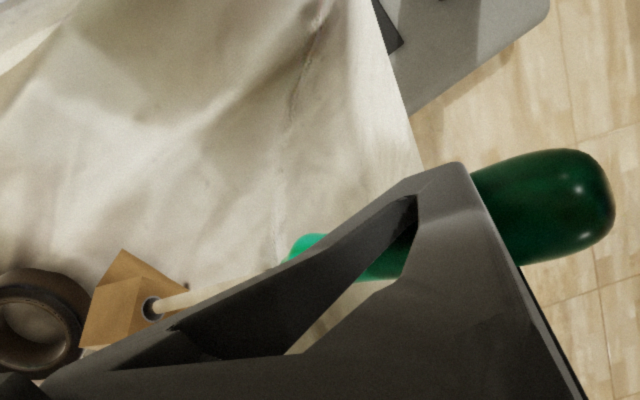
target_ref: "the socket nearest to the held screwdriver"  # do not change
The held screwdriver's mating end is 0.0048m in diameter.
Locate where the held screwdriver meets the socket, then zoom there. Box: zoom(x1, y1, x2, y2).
zoom(110, 260, 230, 380)
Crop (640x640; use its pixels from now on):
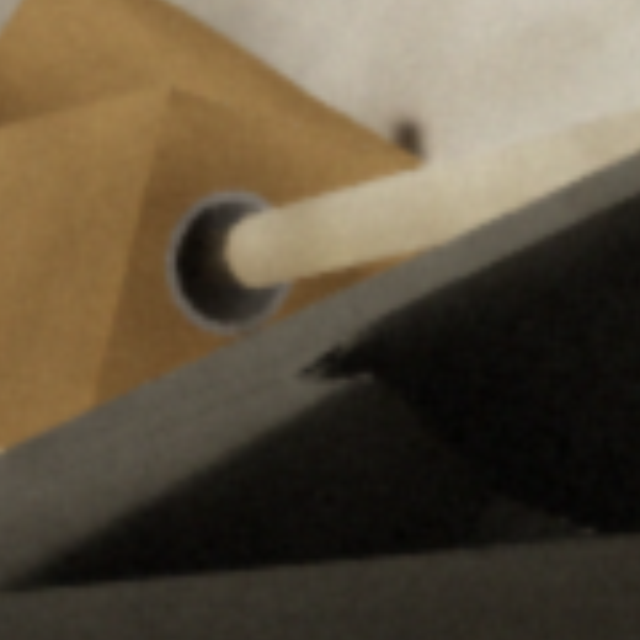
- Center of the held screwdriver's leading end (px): [201, 266]
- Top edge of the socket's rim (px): [225, 200]
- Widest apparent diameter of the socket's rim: 124 px
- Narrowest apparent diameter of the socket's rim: 109 px
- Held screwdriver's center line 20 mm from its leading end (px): [373, 220]
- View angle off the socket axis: 32°
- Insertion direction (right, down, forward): [-0.76, 0.23, 0.60]
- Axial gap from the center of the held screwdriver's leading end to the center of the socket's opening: 1.8 mm
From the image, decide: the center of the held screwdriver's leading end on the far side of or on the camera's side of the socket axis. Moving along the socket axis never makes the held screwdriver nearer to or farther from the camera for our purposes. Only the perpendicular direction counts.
Camera's side
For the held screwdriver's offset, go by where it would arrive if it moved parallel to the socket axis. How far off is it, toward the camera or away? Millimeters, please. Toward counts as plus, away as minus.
+3.4 mm
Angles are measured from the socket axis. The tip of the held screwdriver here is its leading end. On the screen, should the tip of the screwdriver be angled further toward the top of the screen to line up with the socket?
Yes
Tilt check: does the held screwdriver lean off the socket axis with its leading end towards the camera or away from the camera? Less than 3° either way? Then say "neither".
neither
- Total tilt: 3°
